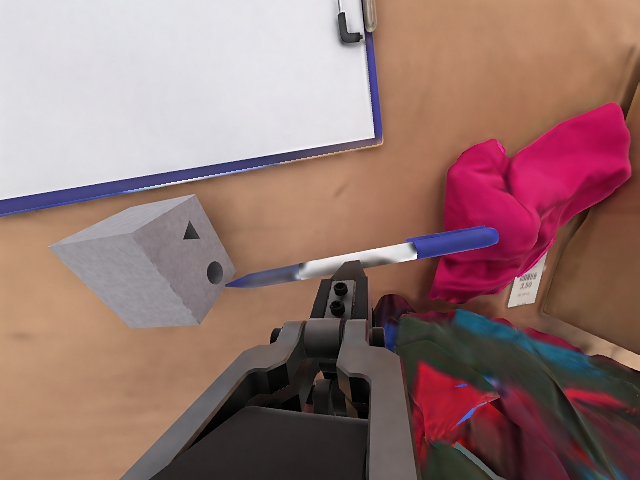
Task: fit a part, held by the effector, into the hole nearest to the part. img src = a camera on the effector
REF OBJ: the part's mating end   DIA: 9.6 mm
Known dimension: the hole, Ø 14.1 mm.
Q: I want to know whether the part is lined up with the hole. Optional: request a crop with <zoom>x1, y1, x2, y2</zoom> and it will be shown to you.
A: <zoom>190, 240, 290, 340</zoom>
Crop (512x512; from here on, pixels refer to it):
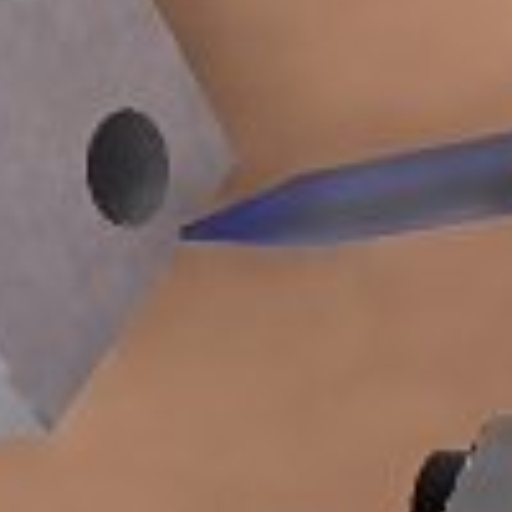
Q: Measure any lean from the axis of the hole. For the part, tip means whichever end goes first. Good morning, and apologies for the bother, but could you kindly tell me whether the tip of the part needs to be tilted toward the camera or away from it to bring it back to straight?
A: Away
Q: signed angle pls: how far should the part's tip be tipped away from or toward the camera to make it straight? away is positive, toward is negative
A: +7°
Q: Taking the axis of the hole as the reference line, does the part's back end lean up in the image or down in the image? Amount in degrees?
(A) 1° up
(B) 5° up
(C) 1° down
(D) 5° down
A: B
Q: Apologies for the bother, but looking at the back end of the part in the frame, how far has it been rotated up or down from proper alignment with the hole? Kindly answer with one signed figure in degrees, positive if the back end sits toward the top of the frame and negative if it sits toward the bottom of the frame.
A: +5°
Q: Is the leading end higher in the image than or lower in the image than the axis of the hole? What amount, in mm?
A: lower, 8 mm
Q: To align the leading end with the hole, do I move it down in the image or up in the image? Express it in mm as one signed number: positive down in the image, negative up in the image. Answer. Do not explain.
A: -8
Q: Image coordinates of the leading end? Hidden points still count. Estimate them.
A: (181, 234)
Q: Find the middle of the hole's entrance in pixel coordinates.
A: (129, 168)
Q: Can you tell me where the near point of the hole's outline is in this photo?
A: (85, 170)
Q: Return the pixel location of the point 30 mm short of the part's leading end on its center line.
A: (421, 189)
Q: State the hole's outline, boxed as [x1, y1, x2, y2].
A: [86, 108, 168, 228]
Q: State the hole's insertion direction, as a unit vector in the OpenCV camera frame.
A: [-0.97, 0.13, 0.22]
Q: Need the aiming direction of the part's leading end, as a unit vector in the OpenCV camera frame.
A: [-0.98, 0.19, 0.08]
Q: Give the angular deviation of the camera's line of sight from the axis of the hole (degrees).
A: 51°
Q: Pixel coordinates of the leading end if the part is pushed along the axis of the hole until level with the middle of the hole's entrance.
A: (144, 237)
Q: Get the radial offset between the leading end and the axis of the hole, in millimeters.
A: 9 mm
